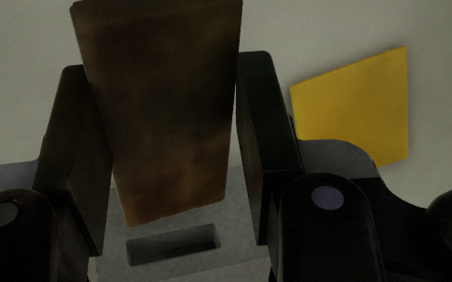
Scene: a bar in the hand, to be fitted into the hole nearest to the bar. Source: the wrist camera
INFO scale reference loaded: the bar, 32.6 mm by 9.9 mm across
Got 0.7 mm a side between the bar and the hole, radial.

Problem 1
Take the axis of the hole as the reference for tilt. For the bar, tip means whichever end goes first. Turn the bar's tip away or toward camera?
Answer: toward
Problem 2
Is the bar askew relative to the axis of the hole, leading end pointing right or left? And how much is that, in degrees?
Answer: 1° left
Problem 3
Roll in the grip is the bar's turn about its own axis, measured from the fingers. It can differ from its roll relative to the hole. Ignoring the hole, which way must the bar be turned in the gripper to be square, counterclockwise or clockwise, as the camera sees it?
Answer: It must be turned clockwise in the gripper.
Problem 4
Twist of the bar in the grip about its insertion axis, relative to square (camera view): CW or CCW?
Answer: CCW
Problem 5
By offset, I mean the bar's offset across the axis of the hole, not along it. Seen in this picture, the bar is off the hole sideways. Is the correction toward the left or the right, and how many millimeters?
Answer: Toward the left, 2 mm
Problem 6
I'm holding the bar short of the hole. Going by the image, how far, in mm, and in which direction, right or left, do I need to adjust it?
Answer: 2 mm, left
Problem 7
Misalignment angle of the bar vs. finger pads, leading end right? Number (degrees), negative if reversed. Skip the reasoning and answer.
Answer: -3
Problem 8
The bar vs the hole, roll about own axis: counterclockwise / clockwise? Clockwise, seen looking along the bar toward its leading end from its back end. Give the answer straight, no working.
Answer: counterclockwise
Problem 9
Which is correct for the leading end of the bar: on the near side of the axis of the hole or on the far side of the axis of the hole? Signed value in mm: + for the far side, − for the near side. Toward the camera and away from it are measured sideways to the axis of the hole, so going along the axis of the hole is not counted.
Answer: 0
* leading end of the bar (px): (173, 203)
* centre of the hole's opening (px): (173, 244)
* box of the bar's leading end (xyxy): [120, 178, 225, 230]
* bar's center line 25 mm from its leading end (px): (169, 151)
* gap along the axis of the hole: 23 mm
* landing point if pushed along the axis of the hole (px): (177, 242)
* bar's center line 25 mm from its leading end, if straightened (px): (167, 147)
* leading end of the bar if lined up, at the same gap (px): (168, 204)
